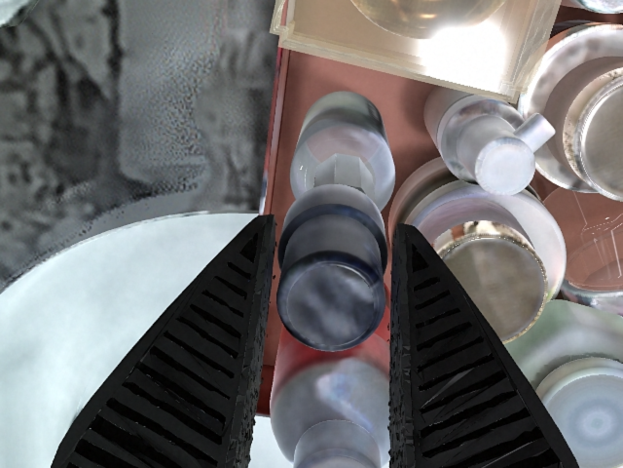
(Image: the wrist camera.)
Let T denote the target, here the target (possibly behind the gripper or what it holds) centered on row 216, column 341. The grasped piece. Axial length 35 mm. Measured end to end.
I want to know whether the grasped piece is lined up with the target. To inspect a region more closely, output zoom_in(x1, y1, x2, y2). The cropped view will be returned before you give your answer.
zoom_in(210, 110, 420, 320)
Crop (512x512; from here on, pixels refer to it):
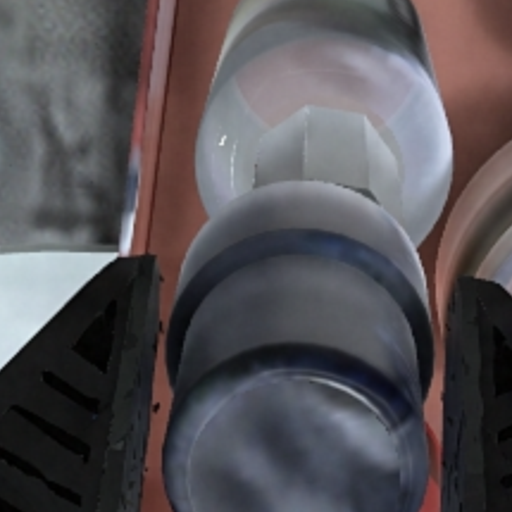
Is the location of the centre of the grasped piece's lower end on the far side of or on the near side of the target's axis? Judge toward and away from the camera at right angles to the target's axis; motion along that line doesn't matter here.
near side
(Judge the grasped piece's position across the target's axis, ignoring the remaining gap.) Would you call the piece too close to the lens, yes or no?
Yes
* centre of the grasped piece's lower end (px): (301, 300)
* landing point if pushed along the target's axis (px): (304, 231)
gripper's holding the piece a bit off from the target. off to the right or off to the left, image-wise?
to the left
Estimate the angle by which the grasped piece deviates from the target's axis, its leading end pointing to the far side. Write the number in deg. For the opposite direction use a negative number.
-1
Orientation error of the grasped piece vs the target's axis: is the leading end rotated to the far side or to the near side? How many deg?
1° to the near side
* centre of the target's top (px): (322, 260)
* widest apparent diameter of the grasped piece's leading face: 249 px
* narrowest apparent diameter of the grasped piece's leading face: 233 px
